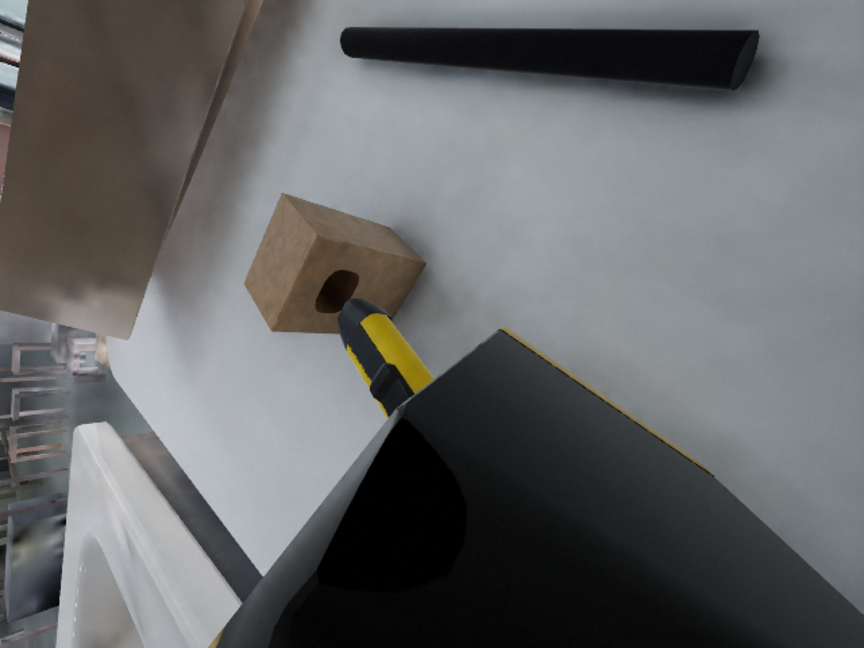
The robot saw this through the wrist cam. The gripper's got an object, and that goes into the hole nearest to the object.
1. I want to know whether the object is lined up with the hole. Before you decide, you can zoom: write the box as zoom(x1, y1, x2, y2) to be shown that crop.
zoom(240, 190, 460, 410)
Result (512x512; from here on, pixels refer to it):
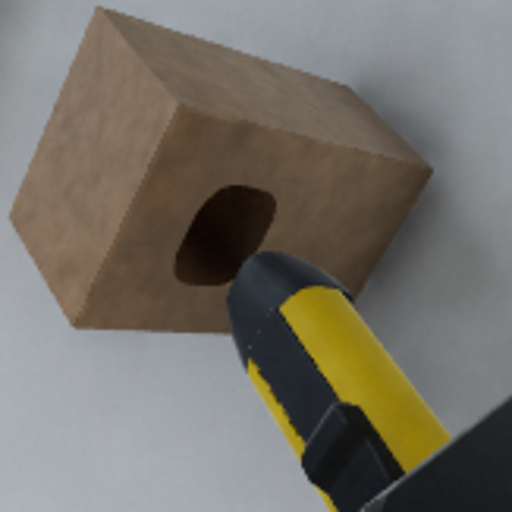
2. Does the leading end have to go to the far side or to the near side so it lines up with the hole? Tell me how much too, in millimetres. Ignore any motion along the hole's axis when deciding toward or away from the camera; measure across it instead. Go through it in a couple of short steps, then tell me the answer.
Leading end at (261, 279), hole at (225, 237)
Gap along the axis ≈ 11.8 mm
Pushed straight in, it lands at (216, 221)
Its miss has a component of 18.6 px to the near side
Scale that way ≈ 5.58 px/mm
Offset = 18.6 / 5.58 = 3.3 mm
=> far side, 3.3 mm
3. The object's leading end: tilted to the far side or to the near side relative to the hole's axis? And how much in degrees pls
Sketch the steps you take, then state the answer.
If it were straight, the object would be seen about 50° from end-on
It's seen about 48° from end-on
Its back end leans 50 - 48 = 2° to the near side, so its leading end points to the far side
=> far side, 2°
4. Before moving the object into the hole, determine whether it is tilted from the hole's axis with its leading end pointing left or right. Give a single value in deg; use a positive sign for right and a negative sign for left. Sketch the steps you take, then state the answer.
Leading end at (261, 279)
20 mm back along its center line: (340, 396)
If it were straight, that would be at (349, 394)
The difference has a component of 8.6 px left
At about 9.44 px/mm, that's 8.6 / 9.44 = 0.9 mm
Its back end leans asin(0.9 / 20) = 3° that way, so its leading end points right
=> +3
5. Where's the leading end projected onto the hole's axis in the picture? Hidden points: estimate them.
(270, 295)
